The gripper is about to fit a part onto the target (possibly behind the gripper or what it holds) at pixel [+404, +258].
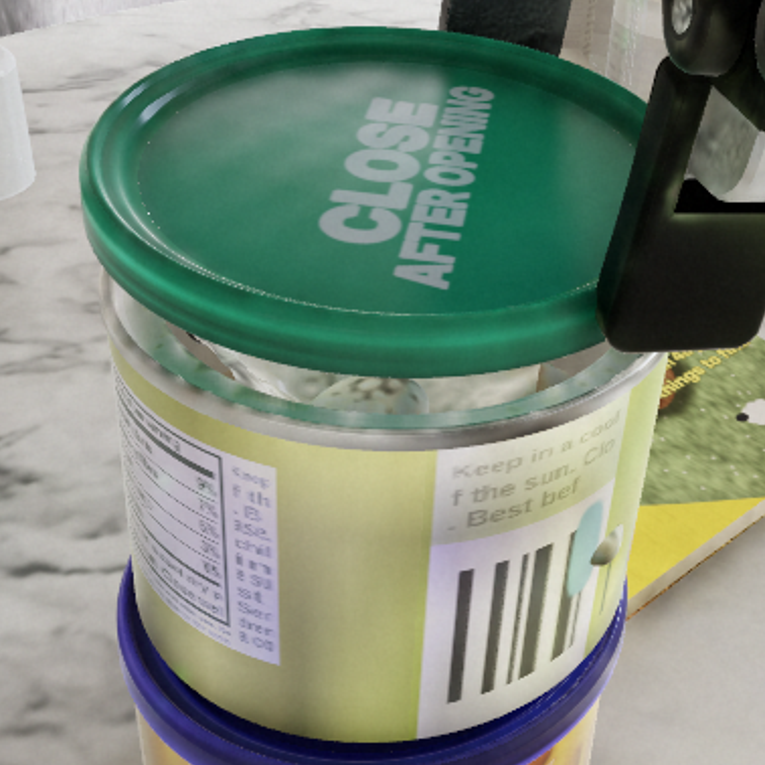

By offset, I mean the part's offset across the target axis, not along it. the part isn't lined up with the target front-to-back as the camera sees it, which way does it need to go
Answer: forward, toward the camera
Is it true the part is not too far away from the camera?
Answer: No
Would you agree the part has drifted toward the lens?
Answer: No
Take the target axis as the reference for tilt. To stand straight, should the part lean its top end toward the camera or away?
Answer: away
